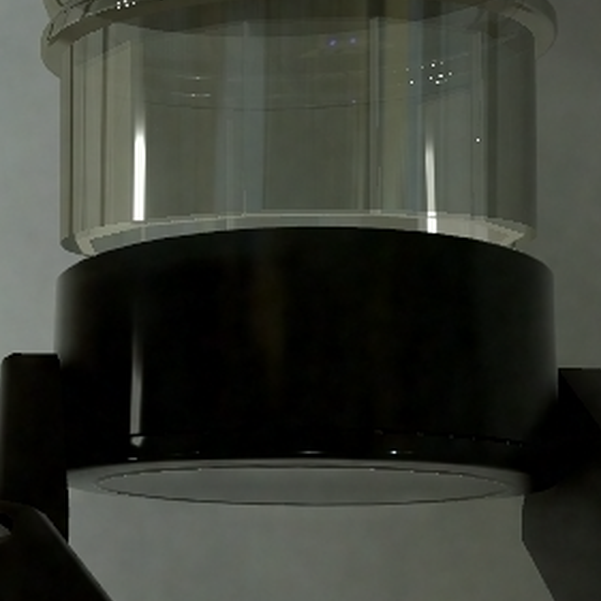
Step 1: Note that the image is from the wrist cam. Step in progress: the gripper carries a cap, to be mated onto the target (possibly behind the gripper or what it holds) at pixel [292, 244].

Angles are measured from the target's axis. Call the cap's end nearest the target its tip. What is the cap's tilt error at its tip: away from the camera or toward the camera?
The tip is off by 7° away from the camera.

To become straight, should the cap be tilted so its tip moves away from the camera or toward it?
It should be tilted so its tip moves toward the camera.

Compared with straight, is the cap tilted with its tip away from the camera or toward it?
It's tilted with its tip away from the camera.

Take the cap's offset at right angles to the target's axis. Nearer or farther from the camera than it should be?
farther

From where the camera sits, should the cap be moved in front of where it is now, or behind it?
in front
